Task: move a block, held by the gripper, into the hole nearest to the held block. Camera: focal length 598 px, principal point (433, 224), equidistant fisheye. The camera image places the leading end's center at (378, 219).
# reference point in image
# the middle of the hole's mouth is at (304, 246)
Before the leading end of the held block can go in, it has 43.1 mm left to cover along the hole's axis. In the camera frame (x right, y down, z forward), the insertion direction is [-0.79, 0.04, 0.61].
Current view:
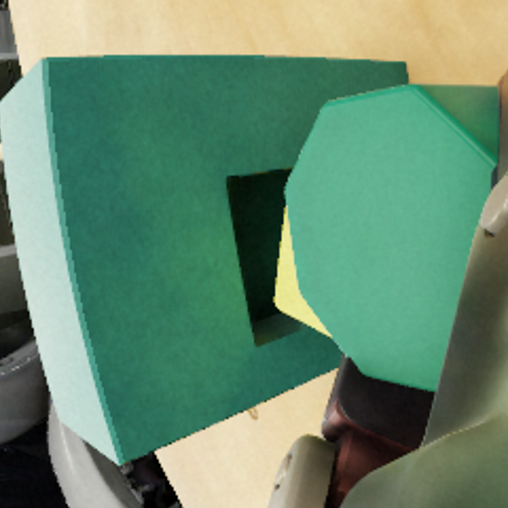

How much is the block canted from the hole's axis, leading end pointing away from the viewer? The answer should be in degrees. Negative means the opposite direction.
2
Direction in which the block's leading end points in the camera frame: [-0.78, 0.00, 0.63]
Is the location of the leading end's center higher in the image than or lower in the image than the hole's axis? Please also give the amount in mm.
Higher, 5 mm
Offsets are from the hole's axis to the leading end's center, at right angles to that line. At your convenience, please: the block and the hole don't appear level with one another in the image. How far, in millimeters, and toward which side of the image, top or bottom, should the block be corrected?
Toward the bottom, 5 mm
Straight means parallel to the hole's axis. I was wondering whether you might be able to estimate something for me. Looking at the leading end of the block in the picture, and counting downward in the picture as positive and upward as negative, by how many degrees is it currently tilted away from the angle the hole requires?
-2°
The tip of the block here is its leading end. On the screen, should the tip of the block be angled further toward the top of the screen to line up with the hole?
No
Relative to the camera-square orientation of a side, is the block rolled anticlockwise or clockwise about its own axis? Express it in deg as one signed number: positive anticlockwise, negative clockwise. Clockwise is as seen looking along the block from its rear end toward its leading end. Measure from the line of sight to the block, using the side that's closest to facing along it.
9
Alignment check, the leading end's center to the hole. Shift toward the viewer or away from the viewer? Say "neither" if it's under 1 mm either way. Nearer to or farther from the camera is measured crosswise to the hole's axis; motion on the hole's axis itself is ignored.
Away
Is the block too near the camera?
Yes
